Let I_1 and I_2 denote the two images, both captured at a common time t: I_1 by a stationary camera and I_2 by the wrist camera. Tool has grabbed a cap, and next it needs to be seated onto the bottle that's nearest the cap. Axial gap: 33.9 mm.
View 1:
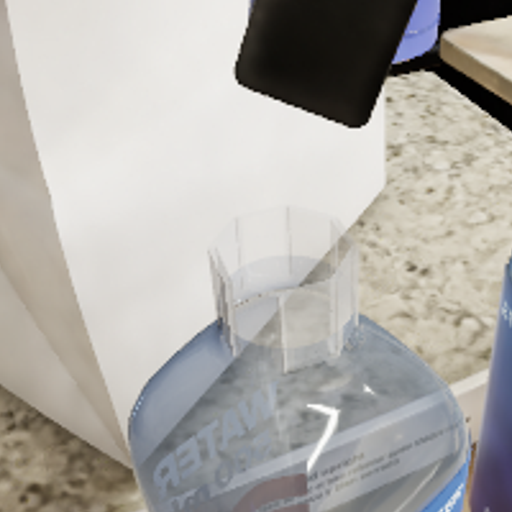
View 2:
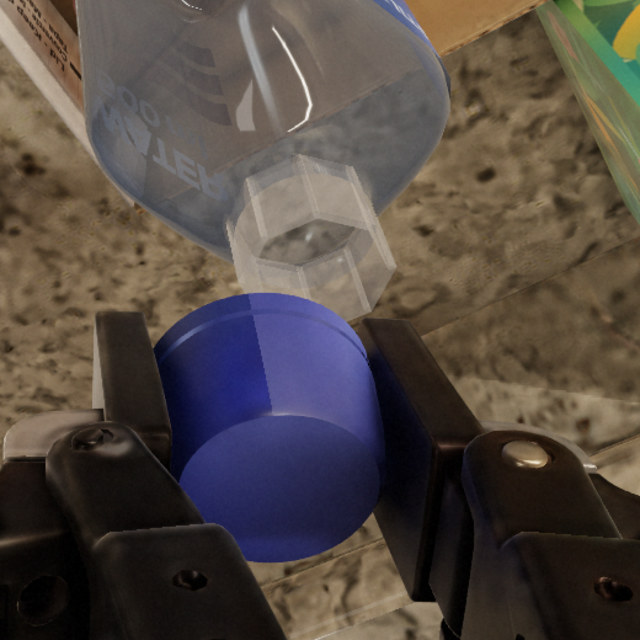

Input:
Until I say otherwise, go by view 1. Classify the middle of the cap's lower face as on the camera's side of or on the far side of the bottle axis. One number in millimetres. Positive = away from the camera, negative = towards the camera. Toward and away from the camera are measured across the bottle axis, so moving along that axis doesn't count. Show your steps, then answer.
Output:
View 1: leading end at (342, 29), bottle at (283, 247)
View 2: leading end at (253, 380), bottle at (317, 274)
Let g be the gap along the axis, d the offset away from view 1's camera, and s the offset to the right in view 1
s ≈ 10.4 mm
In view 1 it looks 35.6 mm out along the axis: 0.79 g + 0.61 d - 0.03 s = 35.6
In view 2 it looks -12.5 mm across the axis (right is positive): -0.98 d + 0.19 s = -12.5
Solving: g = 34.1 mm, d = 14.8 mm
Final answer: 14.8
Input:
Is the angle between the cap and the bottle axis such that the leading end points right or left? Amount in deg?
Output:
4° left
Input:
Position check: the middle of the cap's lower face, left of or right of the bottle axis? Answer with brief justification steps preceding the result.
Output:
Leading end at (342, 29), bottle at (283, 247)
Gap along the axis ≈ 33.9 mm
Pushed straight on, it lands at (340, 198)
Its miss has a component of 57.7 px right
Scale that way ≈ 5.56 px/mm
Offset = 57.7 / 5.56 = 10.4 mm
Final answer: Right
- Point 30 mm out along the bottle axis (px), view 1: (277, 91)
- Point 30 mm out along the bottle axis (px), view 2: (355, 402)
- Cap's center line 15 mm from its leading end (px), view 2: (270, 455)
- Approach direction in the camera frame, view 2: [0.00, -0.57, 0.82]
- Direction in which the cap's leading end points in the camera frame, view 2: [0.01, -0.51, 0.86]
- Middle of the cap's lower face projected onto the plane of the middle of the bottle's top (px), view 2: (224, 236)
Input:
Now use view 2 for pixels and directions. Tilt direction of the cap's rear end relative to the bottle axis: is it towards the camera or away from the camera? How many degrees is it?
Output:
4° towards
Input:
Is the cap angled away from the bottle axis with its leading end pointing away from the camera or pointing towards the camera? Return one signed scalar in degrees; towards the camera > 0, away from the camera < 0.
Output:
-4
